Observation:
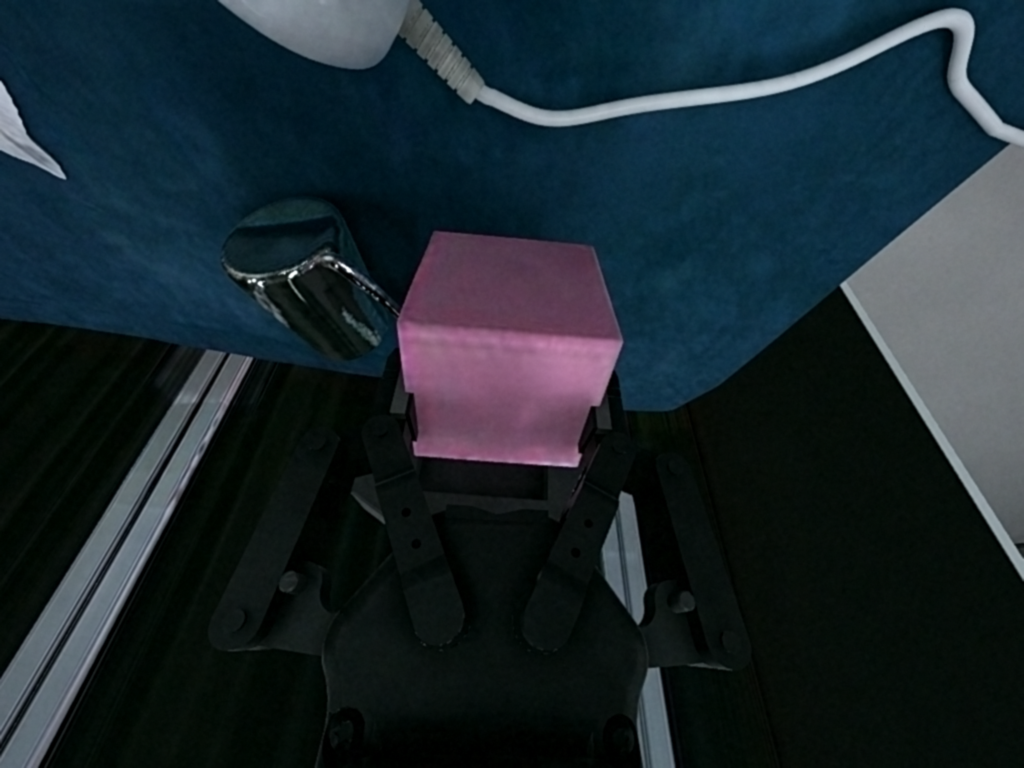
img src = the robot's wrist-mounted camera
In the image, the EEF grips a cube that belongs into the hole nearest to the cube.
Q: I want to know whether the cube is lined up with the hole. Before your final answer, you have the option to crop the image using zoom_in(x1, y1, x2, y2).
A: zoom_in(310, 150, 730, 570)
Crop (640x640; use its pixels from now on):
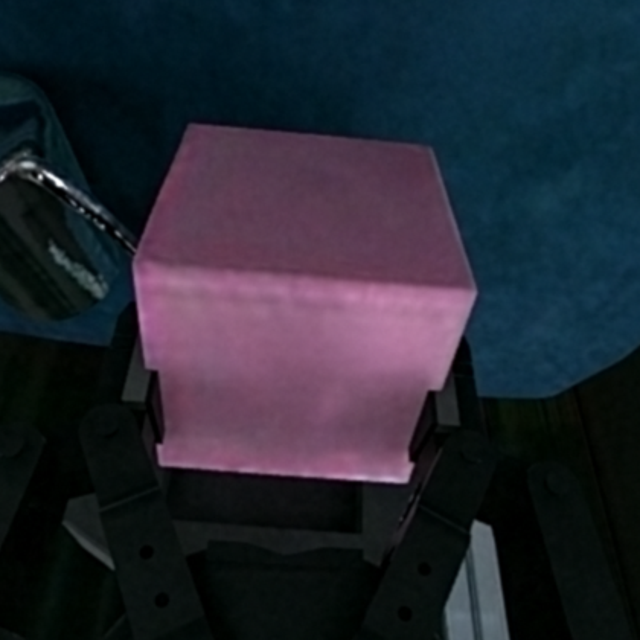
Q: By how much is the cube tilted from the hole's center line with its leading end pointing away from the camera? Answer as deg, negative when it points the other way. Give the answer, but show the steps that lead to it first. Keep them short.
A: Leading end at (289, 386)
50 mm back along its center line: (303, 257)
If it were straight, that would be at (302, 286)
The difference has a component of 32.0 px away from the camera
At about 2.93 px/mm, that's 32.0 / 2.93 = 10.9 mm
Its rear end leans asin(10.9 / 50) = 13° that way, so its leading end points toward the camera
Answer: -13
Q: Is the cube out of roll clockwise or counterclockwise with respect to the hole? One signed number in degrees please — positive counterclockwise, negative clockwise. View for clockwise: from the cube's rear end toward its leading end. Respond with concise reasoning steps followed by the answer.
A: Across its leading end, its midline runs from (179, 378) to (396, 394)
Matched to the hole, that would run from (180, 377) to (396, 396)
So it's rolled about 1° counterclockwise
Answer: 1
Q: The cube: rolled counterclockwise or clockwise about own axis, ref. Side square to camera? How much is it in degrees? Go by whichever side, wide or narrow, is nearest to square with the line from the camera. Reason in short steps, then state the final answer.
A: Across its leading end, its midline runs from (179, 378) to (396, 394)
Square to the camera, that would run from (180, 374) to (396, 398)
So it's rolled about 3° counterclockwise
Answer: counterclockwise, 3°
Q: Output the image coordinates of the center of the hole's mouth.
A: (268, 434)
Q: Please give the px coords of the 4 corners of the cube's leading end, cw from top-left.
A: (195, 310), (387, 326), (408, 484), (158, 467)
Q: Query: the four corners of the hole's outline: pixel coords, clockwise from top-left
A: (187, 349), (361, 364), (362, 534), (154, 519)
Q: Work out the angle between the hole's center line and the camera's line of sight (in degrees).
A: 26°
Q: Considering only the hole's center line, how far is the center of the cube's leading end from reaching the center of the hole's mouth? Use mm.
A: 35.5 mm
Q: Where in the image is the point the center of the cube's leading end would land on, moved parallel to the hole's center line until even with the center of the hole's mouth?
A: (283, 434)
